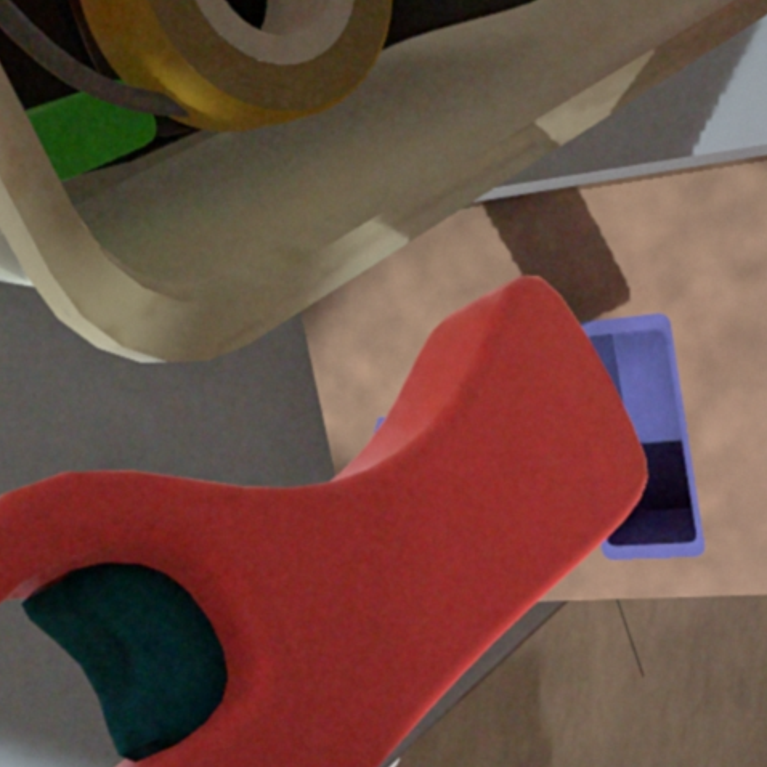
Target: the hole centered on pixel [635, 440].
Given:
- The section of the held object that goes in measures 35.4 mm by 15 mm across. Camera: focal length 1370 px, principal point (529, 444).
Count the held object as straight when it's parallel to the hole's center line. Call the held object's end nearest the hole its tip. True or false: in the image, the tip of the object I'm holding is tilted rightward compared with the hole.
False

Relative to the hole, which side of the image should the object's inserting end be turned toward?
Right

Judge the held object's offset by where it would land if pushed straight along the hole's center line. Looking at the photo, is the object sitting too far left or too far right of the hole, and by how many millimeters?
Too far left, 3 mm

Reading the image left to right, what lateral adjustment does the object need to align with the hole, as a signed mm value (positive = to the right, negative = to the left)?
+3 mm

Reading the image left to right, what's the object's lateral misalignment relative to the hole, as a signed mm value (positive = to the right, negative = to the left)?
-3 mm

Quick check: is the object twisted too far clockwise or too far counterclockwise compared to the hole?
counterclockwise

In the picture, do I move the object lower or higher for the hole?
Move it lower in the picture.

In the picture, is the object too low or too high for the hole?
It's too high in the picture.

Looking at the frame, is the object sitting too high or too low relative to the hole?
Too high
